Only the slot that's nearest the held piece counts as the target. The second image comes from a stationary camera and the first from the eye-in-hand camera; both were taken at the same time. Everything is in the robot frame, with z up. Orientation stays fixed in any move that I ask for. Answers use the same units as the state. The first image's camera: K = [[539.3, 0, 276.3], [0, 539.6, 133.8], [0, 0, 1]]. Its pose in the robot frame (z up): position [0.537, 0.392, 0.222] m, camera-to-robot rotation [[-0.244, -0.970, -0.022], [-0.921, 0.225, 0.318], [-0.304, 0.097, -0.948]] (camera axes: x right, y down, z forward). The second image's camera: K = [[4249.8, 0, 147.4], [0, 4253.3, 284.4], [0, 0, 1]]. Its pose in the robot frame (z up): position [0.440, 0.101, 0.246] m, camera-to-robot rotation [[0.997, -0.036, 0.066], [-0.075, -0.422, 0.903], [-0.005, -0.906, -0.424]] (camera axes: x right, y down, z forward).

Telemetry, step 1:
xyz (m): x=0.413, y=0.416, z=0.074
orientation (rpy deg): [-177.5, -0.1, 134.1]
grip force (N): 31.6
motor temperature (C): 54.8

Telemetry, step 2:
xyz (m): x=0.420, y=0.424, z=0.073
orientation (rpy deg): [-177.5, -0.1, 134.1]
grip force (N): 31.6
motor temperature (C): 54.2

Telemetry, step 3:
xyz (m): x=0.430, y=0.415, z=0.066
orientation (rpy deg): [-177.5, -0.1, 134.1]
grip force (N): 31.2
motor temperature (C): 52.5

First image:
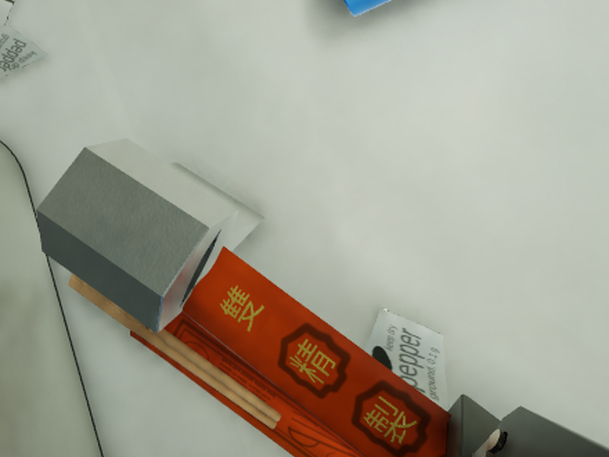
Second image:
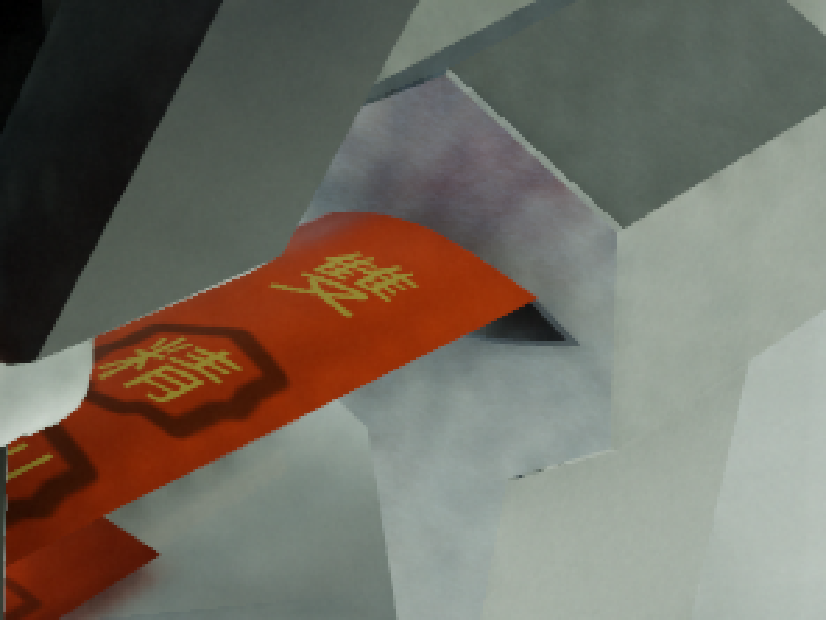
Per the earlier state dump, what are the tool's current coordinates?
x=0.430, y=0.415, z=0.066
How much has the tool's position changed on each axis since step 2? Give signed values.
x=0.010, y=-0.009, z=-0.007
